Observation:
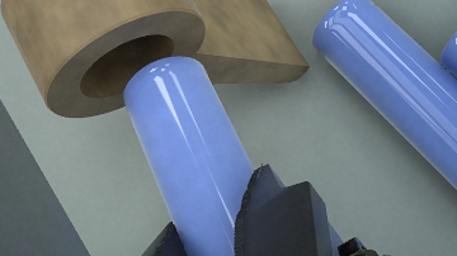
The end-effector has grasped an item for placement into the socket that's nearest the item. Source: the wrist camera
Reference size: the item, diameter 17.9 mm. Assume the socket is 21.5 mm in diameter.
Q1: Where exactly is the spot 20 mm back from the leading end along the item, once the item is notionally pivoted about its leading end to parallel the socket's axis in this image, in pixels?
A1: (209, 164)

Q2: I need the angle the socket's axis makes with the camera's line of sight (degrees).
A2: 65

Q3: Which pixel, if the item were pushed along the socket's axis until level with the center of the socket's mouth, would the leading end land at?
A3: (150, 61)

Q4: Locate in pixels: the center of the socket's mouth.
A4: (127, 67)

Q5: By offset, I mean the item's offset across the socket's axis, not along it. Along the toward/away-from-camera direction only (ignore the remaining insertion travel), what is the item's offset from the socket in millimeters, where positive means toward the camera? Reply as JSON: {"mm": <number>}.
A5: {"mm": -3.0}

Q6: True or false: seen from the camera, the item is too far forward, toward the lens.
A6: False

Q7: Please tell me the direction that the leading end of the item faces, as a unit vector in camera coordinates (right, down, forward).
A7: [-0.31, -0.72, 0.62]

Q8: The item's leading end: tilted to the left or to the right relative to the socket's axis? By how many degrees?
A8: 4 deg right

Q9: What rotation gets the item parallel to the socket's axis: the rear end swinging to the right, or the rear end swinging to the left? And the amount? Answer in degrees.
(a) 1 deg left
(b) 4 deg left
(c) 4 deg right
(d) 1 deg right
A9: c

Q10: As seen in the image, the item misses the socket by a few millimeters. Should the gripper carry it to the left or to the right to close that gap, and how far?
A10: To the left, 4.8 mm

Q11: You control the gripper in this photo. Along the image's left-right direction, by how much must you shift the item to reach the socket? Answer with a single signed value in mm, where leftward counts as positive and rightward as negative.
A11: +4.8 mm

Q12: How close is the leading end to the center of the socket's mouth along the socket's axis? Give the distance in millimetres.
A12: 5.7 mm

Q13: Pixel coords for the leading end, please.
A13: (163, 83)

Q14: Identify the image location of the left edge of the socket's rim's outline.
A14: (81, 92)

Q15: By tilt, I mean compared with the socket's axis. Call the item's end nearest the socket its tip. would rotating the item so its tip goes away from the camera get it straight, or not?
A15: no
